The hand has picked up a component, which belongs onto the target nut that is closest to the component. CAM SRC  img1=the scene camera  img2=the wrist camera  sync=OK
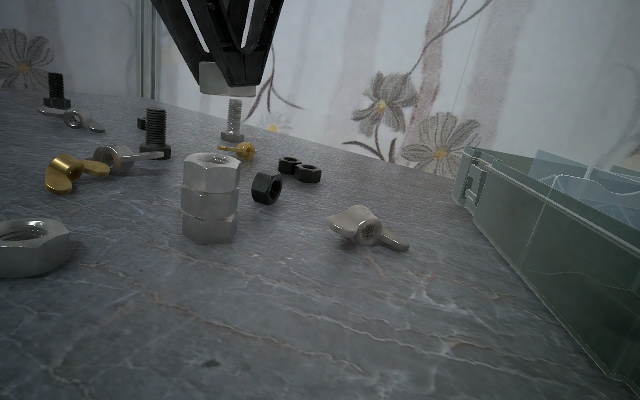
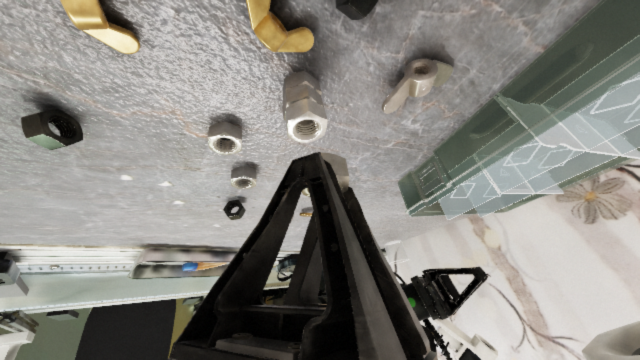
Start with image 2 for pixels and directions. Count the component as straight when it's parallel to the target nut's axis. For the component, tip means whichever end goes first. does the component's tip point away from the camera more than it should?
yes
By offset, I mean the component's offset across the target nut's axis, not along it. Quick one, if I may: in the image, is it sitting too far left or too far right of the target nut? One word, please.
right
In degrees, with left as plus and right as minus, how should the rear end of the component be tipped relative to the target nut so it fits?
-5°
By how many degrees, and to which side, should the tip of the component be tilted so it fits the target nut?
5° to the left
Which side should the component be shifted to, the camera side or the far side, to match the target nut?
The far side, 2 mm.
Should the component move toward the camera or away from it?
away
